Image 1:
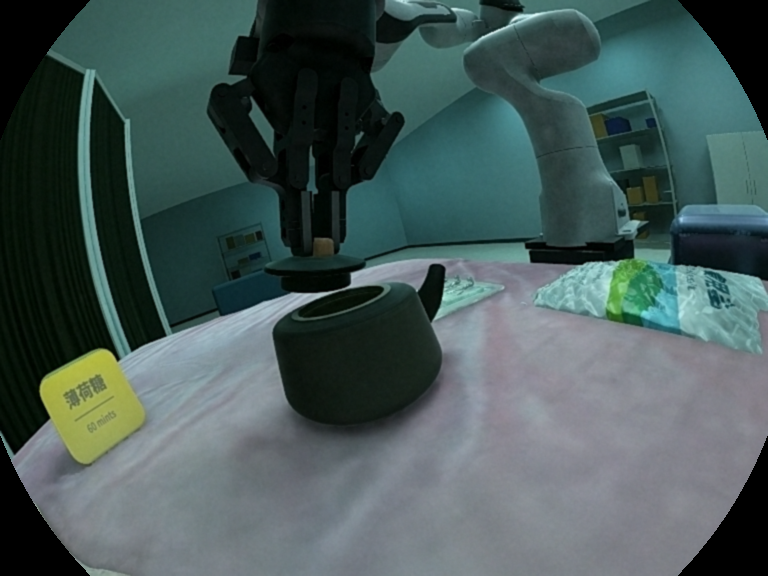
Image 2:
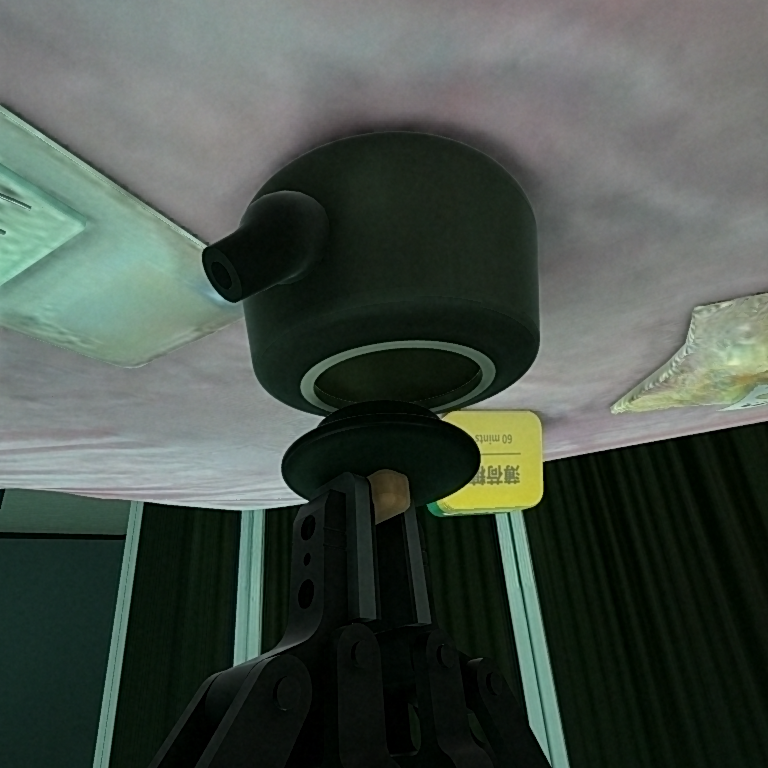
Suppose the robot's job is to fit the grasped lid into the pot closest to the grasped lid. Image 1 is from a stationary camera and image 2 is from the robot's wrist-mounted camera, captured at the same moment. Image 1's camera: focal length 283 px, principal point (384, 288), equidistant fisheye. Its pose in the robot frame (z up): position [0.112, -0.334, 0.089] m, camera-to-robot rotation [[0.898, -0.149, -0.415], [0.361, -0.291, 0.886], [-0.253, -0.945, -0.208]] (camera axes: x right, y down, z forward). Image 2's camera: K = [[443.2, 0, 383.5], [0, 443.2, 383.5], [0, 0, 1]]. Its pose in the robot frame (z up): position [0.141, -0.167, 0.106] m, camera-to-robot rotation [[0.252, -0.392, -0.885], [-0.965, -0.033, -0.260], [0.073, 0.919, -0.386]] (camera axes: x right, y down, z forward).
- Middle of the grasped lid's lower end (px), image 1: (315, 284)
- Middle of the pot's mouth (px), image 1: (340, 300)
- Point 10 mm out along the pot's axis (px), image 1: (335, 283)
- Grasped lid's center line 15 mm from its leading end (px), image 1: (314, 259)
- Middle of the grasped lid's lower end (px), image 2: (379, 437)
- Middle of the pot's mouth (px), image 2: (398, 387)
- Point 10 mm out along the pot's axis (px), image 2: (401, 418)
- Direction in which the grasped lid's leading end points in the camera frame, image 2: [-0.06, -0.79, 0.61]
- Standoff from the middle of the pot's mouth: 11.0 mm
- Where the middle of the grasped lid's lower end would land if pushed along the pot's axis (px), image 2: (377, 405)
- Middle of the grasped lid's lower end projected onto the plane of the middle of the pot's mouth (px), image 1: (321, 301)
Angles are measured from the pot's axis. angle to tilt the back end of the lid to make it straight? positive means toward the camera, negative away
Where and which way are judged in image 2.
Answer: -15°
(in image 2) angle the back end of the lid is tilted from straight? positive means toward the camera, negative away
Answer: +15°
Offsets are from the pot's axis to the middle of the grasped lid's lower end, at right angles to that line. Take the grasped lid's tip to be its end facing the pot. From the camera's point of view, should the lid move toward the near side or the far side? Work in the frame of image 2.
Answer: Toward the near side.
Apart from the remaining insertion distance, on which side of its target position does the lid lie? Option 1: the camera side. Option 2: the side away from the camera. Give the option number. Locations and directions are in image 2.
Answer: 2
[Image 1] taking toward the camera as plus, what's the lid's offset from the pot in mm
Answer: -11.3 mm
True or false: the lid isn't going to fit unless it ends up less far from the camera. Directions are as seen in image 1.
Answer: True
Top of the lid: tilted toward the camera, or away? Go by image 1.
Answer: Toward
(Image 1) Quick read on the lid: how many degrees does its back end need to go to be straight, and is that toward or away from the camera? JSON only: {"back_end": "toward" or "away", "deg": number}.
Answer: {"back_end": "away", "deg": 5}
